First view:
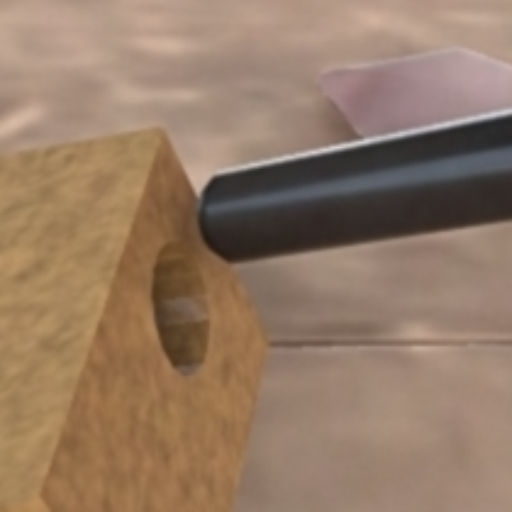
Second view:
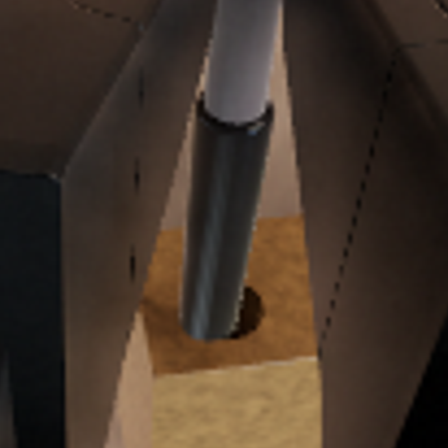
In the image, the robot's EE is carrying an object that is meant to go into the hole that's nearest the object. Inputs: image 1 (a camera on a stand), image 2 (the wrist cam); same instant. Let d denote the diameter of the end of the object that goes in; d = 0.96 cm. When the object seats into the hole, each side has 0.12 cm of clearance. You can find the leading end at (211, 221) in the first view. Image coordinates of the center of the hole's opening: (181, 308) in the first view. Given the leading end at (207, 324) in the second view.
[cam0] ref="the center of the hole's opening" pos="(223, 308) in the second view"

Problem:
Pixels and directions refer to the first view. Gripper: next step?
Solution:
Move the object 7.2 mm toward the bottom of the picture and 0.9 mm further from the camera. Then slide it straight in.
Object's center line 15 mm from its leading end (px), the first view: (370, 192)
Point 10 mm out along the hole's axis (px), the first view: (286, 292)
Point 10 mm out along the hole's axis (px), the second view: (229, 265)
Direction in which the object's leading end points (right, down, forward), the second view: [-0.05, 0.81, 0.58]
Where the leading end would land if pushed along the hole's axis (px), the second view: (205, 343)
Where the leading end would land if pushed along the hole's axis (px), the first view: (165, 228)
